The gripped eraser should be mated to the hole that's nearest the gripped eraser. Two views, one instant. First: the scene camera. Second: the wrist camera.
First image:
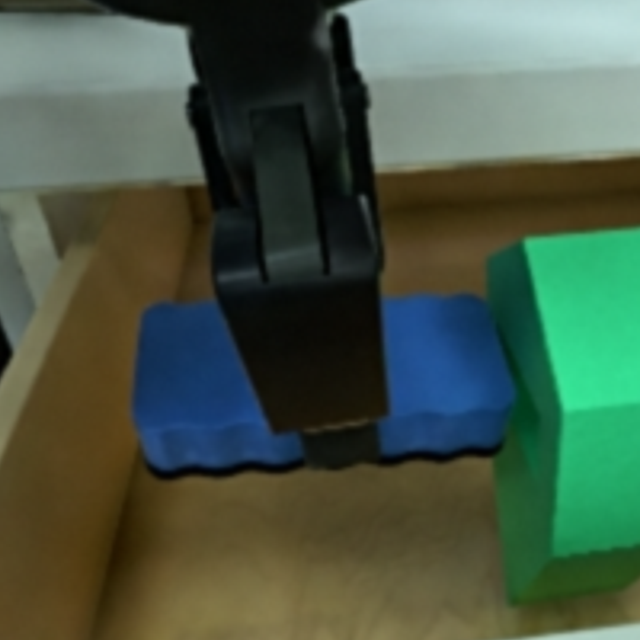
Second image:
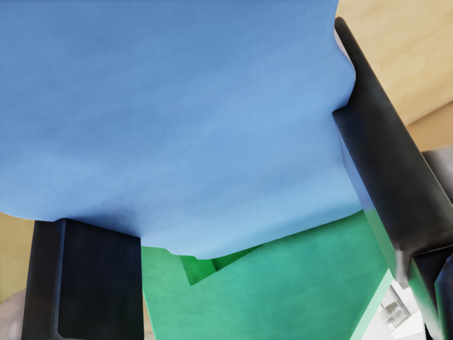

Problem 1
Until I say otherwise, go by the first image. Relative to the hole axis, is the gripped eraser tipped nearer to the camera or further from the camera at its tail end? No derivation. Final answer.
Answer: Nearer
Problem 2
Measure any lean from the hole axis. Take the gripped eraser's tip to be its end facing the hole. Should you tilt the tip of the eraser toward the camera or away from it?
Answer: toward
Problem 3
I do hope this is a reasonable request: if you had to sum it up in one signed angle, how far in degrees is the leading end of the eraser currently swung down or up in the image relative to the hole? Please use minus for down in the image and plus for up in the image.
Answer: -3°
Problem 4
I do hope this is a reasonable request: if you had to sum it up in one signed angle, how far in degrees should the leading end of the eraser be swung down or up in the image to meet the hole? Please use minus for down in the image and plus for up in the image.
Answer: +3°
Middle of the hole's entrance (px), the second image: (245, 216)
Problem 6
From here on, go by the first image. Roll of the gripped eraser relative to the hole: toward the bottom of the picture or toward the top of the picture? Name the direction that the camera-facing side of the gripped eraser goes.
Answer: Down
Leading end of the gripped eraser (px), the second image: (272, 204)
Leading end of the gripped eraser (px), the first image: (497, 371)
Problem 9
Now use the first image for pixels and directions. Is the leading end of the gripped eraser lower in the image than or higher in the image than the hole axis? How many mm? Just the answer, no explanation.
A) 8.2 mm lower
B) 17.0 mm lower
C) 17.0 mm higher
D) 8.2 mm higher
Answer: D
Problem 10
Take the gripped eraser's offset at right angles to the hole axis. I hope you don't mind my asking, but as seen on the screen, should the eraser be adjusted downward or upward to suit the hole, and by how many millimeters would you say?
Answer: Downward, 8.2 mm
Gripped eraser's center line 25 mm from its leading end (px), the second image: (247, 181)
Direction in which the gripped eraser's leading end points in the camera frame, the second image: [0.37, 0.33, 0.87]
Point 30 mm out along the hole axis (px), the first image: (419, 407)
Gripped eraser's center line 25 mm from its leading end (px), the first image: (420, 375)
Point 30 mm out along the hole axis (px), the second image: (207, 183)
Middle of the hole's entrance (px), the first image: (515, 396)
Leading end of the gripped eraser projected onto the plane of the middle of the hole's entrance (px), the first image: (508, 370)
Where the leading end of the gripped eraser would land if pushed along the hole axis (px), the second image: (275, 208)
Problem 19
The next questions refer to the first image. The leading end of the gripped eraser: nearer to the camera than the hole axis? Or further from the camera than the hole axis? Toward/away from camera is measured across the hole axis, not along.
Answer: Further
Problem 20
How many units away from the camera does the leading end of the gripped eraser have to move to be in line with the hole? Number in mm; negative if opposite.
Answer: -6.6
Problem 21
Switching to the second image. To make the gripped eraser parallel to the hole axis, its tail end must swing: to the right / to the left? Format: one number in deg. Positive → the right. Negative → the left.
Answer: -1
